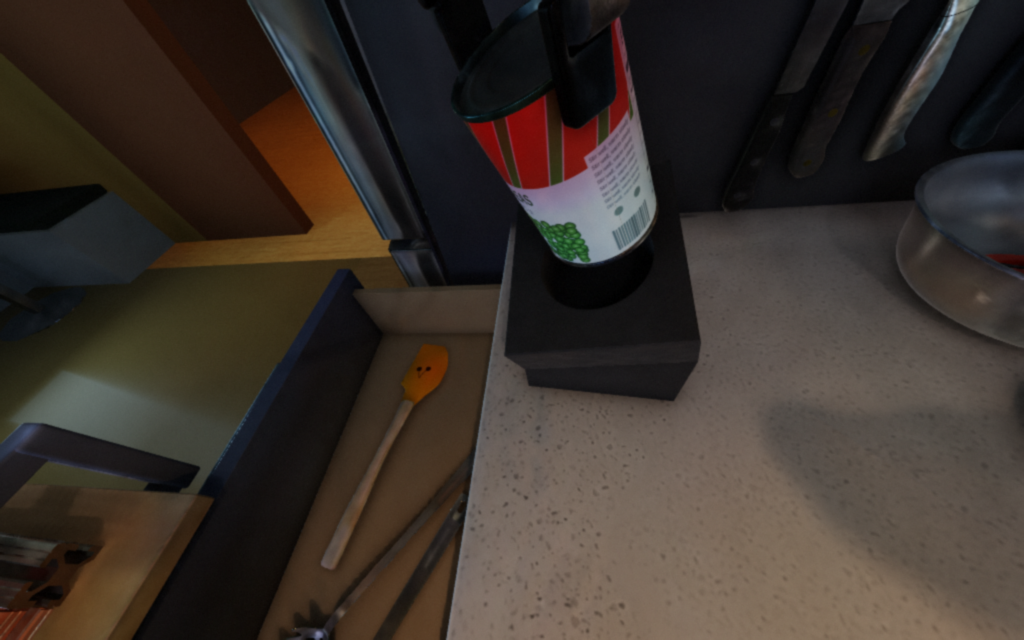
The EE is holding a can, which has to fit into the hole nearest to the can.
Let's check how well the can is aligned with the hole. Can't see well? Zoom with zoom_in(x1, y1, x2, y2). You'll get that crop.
zoom_in(370, 0, 810, 440)
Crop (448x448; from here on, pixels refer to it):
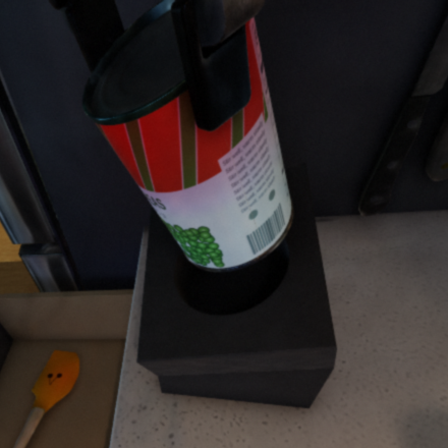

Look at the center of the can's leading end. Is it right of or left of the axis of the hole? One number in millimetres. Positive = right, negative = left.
12.3

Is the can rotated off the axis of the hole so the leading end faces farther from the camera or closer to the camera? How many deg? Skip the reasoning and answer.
Closer, 2°

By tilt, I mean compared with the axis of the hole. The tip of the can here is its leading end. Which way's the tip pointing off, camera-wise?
Toward the camera.

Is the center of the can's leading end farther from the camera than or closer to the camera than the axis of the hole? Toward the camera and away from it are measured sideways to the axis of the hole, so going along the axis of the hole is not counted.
Farther

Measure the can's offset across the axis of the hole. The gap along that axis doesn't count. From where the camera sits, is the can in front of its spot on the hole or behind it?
behind

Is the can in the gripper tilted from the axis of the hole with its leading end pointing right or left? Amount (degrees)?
Right, 4°
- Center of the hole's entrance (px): [227, 263]
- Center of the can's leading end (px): [232, 224]
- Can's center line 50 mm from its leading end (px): [207, 166]
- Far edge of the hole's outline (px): [213, 223]
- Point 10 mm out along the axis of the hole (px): [223, 255]
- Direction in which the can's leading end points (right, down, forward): [0.49, 0.40, 0.78]
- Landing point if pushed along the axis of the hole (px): [237, 239]
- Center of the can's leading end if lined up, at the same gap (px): [221, 249]
